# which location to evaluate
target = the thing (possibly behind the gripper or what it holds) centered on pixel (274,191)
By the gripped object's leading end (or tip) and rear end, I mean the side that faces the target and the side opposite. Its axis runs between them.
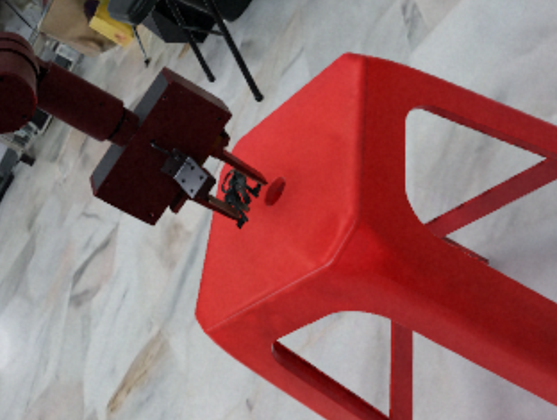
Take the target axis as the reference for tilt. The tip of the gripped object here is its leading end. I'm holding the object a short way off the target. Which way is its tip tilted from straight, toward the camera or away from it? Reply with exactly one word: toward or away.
away
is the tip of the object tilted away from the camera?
yes
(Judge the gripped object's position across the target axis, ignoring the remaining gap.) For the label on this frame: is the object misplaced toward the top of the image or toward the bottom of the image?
Bottom
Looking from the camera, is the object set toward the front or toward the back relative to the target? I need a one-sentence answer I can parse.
It is set toward the front.
